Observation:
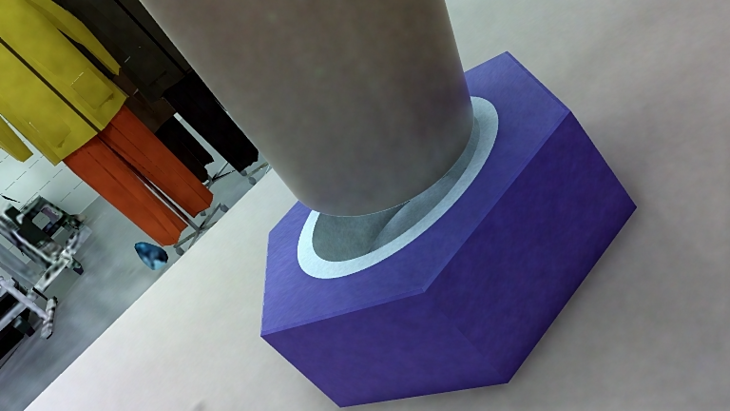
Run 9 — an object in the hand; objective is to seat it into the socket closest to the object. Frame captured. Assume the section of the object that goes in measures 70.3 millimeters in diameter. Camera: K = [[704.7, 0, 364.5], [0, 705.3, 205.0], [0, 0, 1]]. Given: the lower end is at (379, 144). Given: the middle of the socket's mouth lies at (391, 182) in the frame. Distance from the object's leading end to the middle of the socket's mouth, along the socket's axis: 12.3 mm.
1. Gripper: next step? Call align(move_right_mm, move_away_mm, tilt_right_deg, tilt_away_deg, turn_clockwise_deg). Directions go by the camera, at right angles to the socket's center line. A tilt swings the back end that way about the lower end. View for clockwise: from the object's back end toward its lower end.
align(-5.1, -2.6, -11, 18, 0)

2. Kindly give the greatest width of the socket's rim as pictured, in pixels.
210 px

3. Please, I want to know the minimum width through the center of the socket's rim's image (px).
84 px

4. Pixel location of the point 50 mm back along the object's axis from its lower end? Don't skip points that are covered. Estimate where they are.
(317, 21)

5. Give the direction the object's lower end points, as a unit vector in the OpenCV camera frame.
[0.37, 0.66, 0.66]

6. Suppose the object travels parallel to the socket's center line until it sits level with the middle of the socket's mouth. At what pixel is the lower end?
(401, 169)

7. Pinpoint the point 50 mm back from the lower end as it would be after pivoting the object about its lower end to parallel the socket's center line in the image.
(280, 29)
